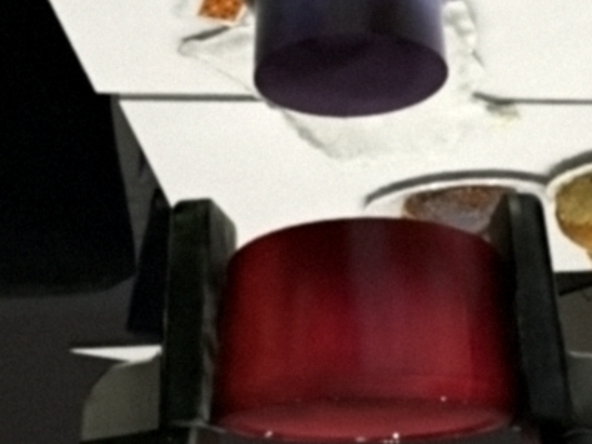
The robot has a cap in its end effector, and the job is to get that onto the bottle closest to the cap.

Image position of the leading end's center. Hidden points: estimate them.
[364, 270]

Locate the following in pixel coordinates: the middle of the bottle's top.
[352, 82]

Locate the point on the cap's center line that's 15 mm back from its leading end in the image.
[364, 351]

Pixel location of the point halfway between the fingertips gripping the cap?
[361, 198]

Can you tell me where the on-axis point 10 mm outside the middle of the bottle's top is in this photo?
[354, 125]

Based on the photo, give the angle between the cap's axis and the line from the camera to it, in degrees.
70.5

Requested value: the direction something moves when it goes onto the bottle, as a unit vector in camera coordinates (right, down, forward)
[-0.06, -0.93, 0.37]

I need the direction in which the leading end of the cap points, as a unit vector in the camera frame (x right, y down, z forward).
[-0.01, -0.84, 0.54]

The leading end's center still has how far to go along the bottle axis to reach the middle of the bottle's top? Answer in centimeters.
4.01 cm

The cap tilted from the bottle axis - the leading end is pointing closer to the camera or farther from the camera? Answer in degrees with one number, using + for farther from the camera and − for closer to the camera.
10.4

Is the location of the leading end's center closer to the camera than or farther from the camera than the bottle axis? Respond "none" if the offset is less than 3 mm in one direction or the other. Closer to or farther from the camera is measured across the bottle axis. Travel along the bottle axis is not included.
none

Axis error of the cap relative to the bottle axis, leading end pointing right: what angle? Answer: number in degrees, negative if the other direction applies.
2.9

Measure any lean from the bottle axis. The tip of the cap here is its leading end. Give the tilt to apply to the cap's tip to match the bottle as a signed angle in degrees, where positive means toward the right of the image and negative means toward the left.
-2.9°

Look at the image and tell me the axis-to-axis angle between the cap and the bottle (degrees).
10.8
